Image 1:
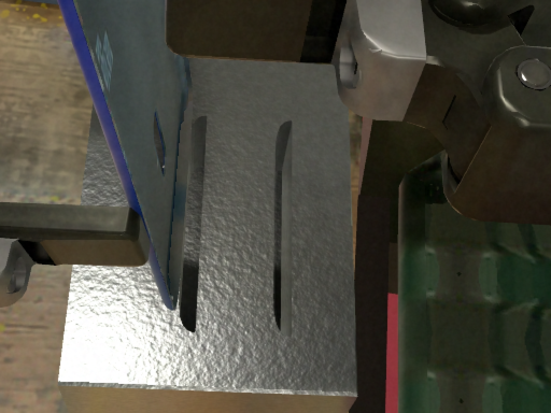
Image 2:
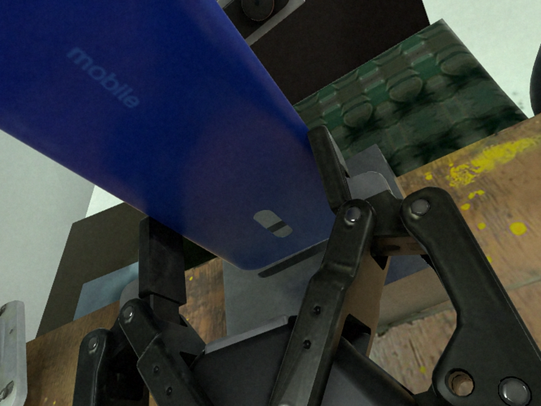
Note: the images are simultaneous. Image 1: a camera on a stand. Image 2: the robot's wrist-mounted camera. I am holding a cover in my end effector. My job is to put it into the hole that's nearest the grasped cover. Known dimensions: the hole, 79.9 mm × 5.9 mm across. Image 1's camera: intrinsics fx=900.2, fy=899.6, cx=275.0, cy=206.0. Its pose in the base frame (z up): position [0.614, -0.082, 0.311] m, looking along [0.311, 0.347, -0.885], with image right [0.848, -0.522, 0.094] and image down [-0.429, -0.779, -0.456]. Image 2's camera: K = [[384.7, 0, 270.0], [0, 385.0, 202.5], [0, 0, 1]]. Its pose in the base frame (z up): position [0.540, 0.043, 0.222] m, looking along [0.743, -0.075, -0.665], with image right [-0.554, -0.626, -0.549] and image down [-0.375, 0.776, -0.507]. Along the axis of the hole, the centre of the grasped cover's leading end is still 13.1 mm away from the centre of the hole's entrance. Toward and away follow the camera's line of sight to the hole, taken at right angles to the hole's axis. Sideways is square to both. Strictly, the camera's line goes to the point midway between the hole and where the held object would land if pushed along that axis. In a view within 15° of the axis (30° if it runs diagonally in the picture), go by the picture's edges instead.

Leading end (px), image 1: [179, 199]
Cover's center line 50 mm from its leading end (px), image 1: [160, 118]
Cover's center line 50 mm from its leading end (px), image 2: [257, 206]
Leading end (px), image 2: [304, 247]
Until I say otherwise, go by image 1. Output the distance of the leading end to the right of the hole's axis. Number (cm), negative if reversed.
-0.4
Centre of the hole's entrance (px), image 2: [313, 250]
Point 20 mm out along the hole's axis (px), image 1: [193, 188]
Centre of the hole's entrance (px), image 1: [192, 217]
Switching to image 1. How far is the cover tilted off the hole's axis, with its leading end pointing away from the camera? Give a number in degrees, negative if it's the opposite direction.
+2
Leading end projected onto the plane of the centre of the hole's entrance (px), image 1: [179, 217]
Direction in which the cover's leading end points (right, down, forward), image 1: [0.00, 0.42, 0.91]
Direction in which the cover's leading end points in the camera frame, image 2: [0.50, 0.45, 0.74]
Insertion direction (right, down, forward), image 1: [-0.09, 0.46, 0.88]
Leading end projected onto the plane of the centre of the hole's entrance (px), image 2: [316, 256]
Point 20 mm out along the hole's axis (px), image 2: [296, 235]
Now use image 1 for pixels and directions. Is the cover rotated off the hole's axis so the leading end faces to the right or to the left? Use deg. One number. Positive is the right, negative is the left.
+6
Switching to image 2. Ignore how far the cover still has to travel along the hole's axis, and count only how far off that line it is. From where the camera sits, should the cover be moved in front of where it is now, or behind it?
behind
